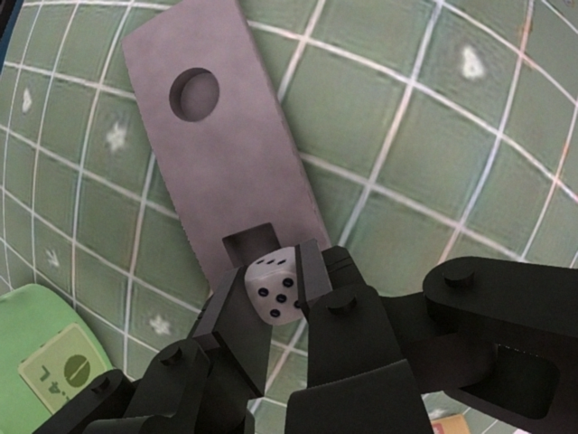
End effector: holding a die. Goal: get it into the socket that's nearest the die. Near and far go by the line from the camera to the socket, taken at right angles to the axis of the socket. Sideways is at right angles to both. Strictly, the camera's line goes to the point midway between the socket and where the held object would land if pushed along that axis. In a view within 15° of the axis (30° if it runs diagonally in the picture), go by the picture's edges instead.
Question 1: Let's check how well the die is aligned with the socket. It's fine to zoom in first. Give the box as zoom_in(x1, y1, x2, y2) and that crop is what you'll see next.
zoom_in(180, 140, 400, 360)
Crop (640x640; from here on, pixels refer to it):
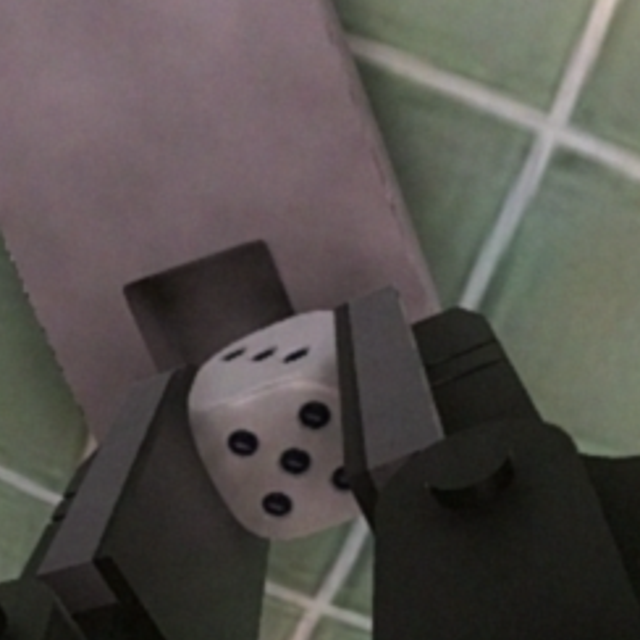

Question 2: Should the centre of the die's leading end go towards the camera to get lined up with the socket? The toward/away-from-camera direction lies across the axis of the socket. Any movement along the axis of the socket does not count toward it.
no

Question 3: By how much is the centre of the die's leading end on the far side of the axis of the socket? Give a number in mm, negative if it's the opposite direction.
-7

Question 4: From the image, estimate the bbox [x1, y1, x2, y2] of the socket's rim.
[119, 236, 322, 422]

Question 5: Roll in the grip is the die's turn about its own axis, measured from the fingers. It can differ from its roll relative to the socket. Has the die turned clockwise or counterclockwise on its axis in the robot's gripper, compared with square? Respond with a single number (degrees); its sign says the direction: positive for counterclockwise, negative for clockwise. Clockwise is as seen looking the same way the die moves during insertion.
1

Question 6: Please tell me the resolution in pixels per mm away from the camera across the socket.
6.5

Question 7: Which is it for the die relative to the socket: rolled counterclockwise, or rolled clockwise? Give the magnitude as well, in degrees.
4° counterclockwise

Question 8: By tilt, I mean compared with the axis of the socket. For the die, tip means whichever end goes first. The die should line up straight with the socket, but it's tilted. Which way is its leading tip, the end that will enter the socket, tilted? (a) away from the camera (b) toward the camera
a

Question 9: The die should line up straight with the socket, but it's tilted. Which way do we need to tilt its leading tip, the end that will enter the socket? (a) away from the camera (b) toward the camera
b

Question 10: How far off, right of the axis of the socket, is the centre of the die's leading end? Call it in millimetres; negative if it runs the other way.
12

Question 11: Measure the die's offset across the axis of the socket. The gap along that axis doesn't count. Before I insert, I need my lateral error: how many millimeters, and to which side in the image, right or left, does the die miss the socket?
12 mm, right

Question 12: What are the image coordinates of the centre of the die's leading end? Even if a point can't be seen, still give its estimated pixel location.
(300, 388)

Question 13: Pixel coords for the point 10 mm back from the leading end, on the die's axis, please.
(297, 428)

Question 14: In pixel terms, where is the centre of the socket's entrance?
(220, 335)

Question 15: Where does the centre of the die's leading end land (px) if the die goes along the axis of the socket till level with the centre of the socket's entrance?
(318, 329)

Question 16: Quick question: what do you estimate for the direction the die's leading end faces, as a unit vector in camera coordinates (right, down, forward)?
[0.01, -0.23, 0.97]
